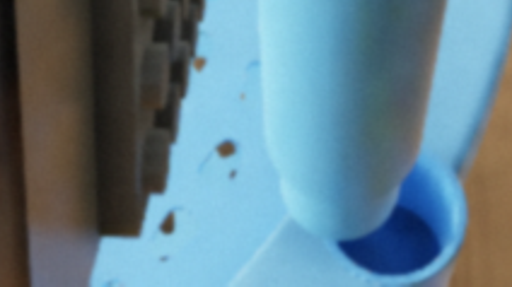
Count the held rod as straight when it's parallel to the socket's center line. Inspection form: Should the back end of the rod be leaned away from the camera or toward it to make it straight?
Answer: The back end should be leaned 3° toward the camera.
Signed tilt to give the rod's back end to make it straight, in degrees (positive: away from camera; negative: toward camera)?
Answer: -3°
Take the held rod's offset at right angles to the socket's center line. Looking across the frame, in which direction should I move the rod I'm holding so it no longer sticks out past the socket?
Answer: To the right.
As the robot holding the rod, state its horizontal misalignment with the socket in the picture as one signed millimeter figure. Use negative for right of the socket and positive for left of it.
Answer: +8.0 mm
